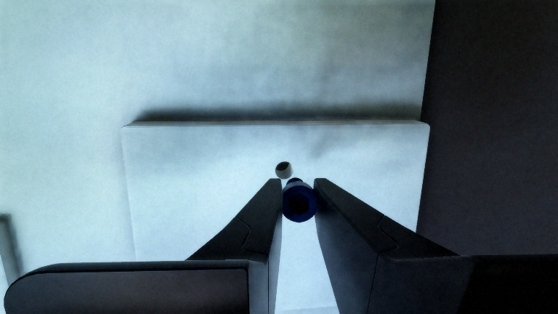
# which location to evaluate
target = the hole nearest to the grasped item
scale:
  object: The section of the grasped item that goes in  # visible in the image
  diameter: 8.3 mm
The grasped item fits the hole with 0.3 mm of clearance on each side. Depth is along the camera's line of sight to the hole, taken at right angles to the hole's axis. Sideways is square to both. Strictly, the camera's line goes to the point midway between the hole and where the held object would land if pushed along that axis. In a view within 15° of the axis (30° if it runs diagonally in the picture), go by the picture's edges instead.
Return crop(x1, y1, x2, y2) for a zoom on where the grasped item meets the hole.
crop(250, 140, 350, 240)
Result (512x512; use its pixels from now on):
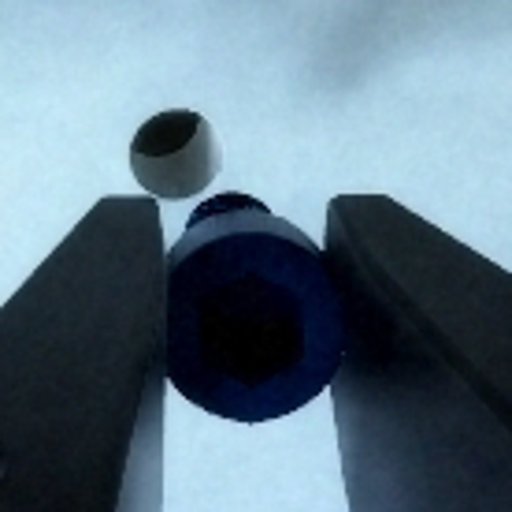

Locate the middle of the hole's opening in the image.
(176, 155)

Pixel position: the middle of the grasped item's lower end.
(231, 239)

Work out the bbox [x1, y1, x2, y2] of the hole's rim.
[130, 110, 222, 199]

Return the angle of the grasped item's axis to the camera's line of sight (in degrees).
12

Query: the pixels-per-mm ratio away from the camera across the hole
9.8

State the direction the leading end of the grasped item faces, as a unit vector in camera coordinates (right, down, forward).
[0.01, -0.11, 0.99]

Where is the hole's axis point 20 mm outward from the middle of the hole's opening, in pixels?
(210, 225)

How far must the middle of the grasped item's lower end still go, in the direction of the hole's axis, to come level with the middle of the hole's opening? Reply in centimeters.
2.07 cm

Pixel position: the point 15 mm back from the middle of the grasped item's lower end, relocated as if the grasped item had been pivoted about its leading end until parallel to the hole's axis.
(266, 309)

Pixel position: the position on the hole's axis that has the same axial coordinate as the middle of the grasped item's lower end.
(211, 227)

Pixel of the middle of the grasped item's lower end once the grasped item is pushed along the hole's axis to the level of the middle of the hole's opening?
(193, 165)

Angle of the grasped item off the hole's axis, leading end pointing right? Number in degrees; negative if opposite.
3

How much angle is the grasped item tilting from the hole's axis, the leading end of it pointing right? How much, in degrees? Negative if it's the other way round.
3

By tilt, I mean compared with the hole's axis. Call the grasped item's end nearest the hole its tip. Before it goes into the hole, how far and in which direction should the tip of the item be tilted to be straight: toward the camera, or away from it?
11° toward the camera

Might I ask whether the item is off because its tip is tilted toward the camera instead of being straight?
No

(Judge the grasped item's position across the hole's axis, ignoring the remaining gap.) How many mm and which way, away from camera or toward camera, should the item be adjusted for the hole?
1.7 mm toward the camera.
